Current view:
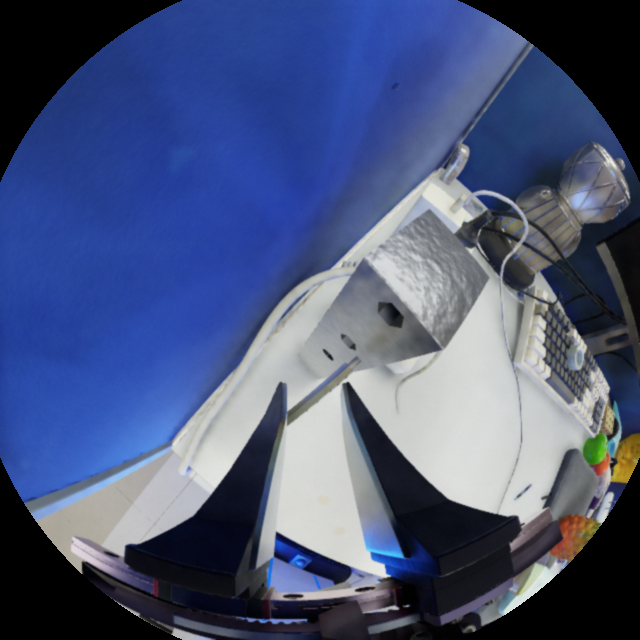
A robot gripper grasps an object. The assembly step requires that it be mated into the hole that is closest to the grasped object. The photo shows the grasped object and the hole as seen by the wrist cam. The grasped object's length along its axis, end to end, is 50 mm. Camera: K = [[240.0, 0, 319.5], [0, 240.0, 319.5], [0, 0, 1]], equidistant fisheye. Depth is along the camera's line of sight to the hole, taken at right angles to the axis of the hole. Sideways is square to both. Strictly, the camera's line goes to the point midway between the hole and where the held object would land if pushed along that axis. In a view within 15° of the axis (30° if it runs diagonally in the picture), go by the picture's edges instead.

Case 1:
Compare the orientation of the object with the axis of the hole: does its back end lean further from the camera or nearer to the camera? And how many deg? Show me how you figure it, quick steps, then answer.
If it were straight, the object would be seen about 71° from end-on
It's seen about 88° from end-on
Its back end leans 88 - 71 = 17° further from the camera, so its leading end points nearer to the camera
Answer: further, 17°
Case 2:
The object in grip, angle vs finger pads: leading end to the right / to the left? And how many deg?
right, 50°
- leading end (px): x=359, y=358
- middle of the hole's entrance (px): x=348, y=342
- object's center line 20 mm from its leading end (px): x=322, y=391
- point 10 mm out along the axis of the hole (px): x=331, y=358
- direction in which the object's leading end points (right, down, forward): [0.74, -0.67, 0.01]
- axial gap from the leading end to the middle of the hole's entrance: 2.2 mm
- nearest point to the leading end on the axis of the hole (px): x=344, y=345
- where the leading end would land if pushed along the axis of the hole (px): x=362, y=354
